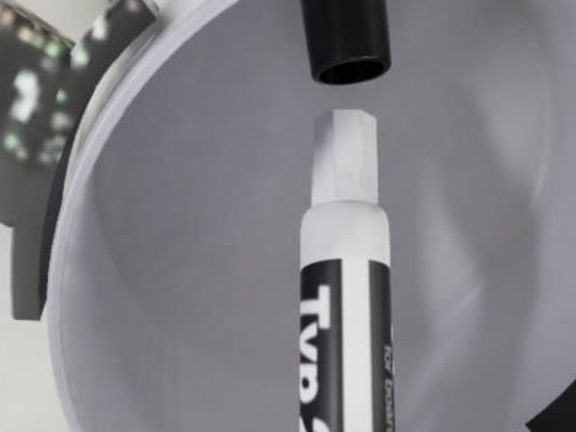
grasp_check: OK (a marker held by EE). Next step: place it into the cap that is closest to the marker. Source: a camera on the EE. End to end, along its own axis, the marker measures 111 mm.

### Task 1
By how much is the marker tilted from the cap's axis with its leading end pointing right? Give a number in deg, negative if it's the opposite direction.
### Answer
5

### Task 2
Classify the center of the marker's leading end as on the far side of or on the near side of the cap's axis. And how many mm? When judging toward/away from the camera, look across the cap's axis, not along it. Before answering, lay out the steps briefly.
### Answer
Leading end at (343, 123), cap at (351, 72)
Gap along the axis ≈ 11.3 mm
Pushed straight in, it lands at (337, 68)
Its miss has a component of 6.9 px to the near side
Scale that way ≈ 1.7 px/mm
Offset = 6.9 / 1.7 = 4.1 mm
Answer: Near side, 4.1 mm

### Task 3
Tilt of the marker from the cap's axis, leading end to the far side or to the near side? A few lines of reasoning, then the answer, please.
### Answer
If it were straight, the marker would be seen about 74° from end-on
It's seen about 64° from end-on
Its back end leans 74 - 64 = 10° to the near side, so its leading end points to the far side
Answer: Far side

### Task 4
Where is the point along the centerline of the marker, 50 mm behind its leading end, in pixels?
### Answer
(346, 372)

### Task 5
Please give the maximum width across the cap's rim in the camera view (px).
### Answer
66 px

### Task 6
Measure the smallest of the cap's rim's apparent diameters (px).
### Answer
22 px

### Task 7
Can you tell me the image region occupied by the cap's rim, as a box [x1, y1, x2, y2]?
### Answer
[318, 60, 384, 84]

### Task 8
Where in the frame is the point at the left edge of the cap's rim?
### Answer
(318, 78)

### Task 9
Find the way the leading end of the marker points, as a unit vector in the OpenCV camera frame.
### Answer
[0.02, -0.98, 0.21]

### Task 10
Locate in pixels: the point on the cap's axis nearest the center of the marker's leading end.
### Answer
(357, 127)
